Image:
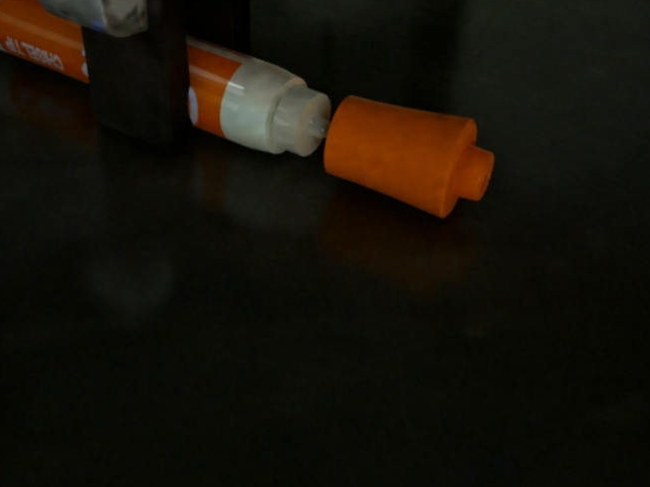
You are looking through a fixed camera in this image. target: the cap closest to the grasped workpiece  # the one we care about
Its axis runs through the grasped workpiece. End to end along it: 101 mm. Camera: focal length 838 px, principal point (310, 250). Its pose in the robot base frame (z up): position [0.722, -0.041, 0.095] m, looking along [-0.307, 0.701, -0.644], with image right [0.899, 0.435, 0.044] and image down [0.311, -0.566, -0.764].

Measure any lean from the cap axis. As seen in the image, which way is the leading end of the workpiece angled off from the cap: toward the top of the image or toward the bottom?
bottom
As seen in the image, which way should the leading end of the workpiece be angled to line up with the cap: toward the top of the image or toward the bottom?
top
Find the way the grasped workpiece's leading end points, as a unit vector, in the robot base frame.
[0.99, -0.13, 0.02]
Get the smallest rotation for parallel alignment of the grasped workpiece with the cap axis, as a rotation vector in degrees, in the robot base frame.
[0, 1, 8]
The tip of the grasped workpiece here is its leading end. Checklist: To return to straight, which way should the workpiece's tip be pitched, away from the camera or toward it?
The tip should be pitched 7° away from the camera.
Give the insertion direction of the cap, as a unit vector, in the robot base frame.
[1.00, 0.00, 0.00]
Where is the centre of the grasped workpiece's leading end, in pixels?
(330, 131)
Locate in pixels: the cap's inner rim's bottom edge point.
(330, 170)
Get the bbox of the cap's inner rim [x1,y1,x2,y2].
[325, 99, 355, 169]
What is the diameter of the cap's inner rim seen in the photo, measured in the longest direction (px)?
73 px
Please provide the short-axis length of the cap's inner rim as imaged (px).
23 px
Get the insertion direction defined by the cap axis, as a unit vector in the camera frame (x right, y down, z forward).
[0.90, 0.31, -0.31]
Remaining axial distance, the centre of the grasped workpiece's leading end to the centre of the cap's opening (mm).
2 mm
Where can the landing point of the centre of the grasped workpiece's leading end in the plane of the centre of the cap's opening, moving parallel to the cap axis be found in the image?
(341, 134)
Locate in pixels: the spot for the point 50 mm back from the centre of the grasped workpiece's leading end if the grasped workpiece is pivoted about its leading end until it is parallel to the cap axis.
(114, 68)
